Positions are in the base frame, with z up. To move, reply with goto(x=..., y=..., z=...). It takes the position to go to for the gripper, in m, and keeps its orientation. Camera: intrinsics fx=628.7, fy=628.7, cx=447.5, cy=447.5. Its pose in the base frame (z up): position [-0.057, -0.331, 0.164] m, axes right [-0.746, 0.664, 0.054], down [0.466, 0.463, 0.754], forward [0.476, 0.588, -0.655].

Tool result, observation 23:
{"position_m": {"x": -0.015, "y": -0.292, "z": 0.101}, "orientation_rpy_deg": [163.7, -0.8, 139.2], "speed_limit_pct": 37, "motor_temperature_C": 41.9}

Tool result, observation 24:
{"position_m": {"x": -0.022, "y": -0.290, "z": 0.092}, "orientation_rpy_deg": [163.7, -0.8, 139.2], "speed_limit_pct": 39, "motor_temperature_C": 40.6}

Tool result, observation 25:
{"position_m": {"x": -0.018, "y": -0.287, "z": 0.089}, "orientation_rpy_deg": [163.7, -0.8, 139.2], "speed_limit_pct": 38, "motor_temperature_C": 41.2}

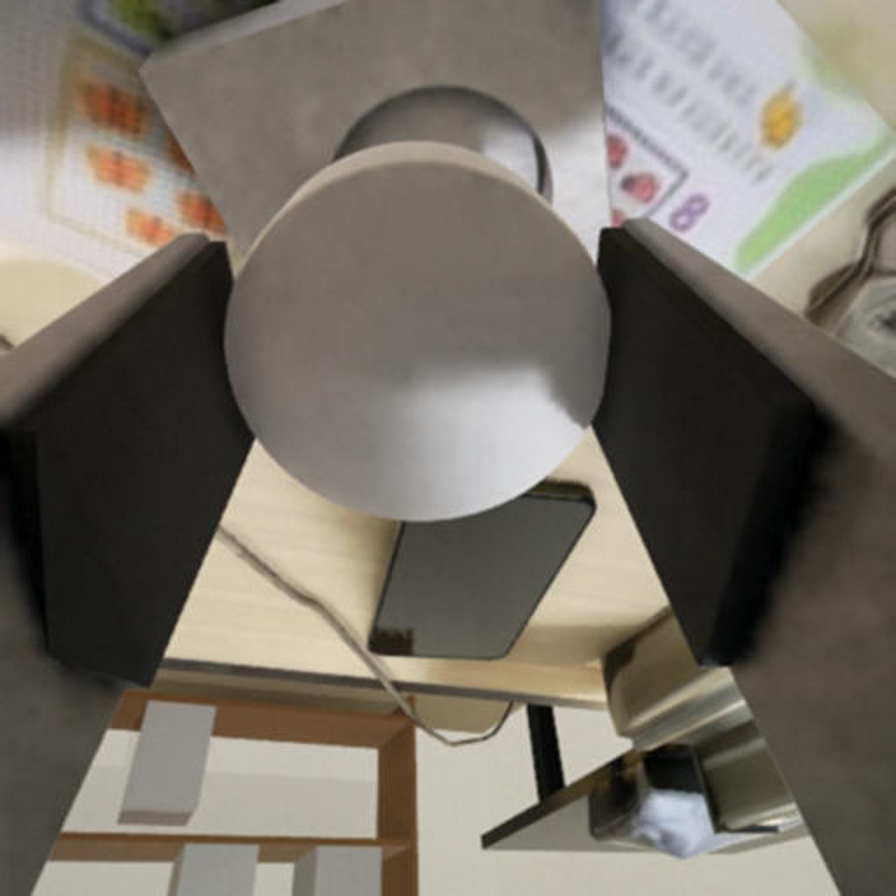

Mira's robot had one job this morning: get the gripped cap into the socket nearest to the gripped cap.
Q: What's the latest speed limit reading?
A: 38%
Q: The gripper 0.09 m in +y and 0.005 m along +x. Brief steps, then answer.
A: Now at {"x": -0.018, "y": -0.287, "z": 0.089}
Move by {"x": 0.005, "y": 0.090, "z": 0.000}
x: -0.018 + 0.005 = -0.013
y: -0.287 + 0.090 = -0.197
z: 0.089 + 0.000 = 0.089
Answer: goto(x=-0.013, y=-0.197, z=0.089)
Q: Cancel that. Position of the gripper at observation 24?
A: {"x": -0.022, "y": -0.290, "z": 0.092}
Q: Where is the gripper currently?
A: {"x": -0.018, "y": -0.287, "z": 0.089}
